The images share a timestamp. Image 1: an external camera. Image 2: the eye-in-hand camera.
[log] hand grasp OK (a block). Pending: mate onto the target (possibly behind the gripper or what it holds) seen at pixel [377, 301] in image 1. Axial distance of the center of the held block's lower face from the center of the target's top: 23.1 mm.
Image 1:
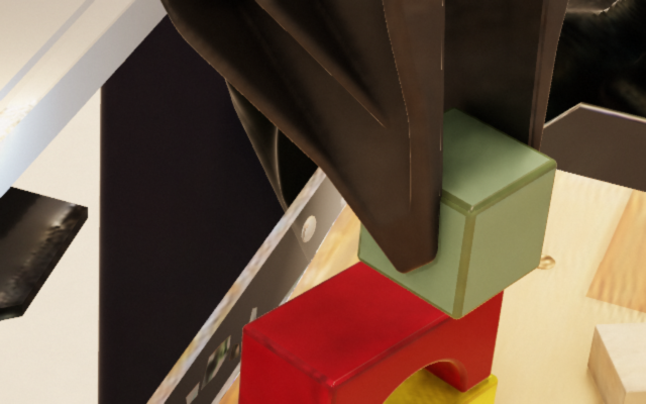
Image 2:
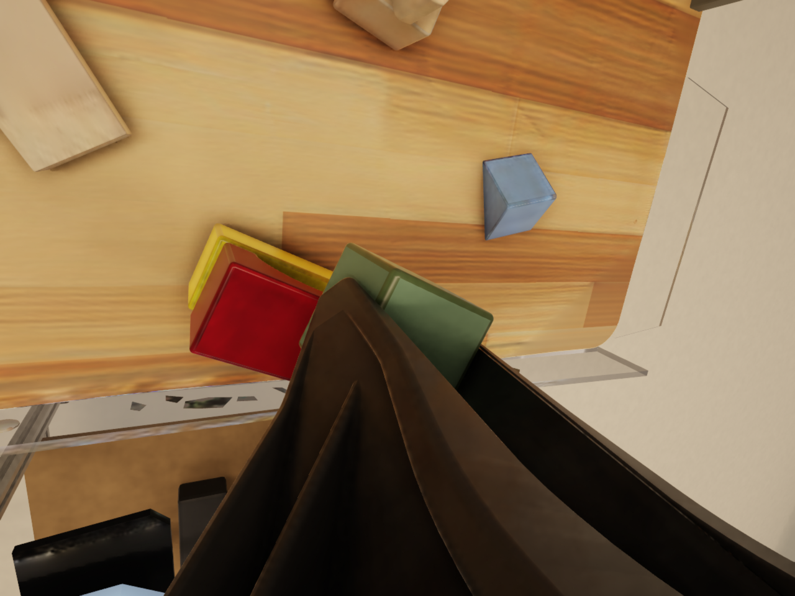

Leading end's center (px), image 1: (448, 264)
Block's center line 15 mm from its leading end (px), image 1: (455, 208)
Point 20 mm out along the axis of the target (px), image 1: (385, 231)
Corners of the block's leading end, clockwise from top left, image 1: (353, 260), (440, 209), (541, 268), (456, 324)
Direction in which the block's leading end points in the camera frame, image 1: [-0.07, 0.82, 0.57]
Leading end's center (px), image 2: (368, 311)
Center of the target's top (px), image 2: (306, 341)
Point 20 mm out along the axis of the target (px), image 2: (323, 369)
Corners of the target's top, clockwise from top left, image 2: (231, 260), (404, 331), (365, 404), (187, 353)
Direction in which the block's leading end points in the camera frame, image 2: [-0.43, -0.30, 0.85]
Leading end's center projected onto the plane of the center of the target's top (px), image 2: (342, 287)
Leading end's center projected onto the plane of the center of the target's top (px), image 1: (436, 347)

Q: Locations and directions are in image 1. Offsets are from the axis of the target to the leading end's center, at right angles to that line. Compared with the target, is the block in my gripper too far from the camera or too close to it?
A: It's too close to the camera.

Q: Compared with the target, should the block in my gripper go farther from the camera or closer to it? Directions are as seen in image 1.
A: It should go farther from the camera.

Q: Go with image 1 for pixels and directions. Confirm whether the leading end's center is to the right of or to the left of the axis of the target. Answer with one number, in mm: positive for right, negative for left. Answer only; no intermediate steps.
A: 14.7

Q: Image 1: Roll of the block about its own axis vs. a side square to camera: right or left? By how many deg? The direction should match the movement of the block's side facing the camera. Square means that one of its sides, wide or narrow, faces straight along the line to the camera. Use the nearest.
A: 35.4 degrees left
